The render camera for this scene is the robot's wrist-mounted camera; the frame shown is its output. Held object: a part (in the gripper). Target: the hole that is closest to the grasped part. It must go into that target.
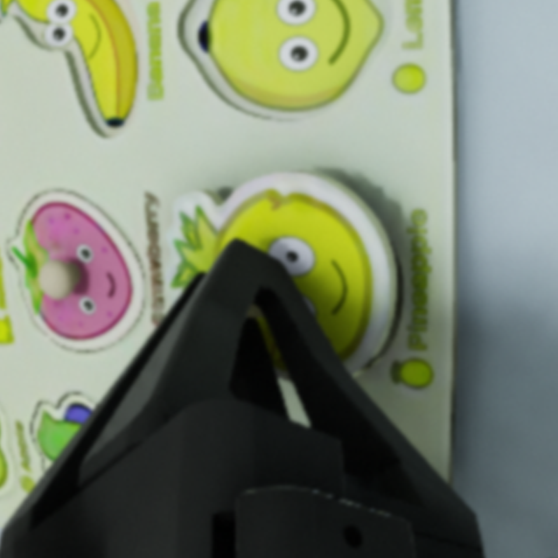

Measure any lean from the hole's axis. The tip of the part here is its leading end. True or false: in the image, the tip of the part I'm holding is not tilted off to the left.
True
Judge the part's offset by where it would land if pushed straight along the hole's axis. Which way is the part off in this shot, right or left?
It's off to the right.
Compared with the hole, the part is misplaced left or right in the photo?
Right
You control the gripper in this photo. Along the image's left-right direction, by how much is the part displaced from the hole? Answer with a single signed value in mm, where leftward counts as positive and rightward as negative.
-3.6 mm
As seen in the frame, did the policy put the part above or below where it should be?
Above
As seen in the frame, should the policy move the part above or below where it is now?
Below
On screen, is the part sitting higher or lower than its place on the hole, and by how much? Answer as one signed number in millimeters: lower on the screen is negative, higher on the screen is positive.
+6.5 mm
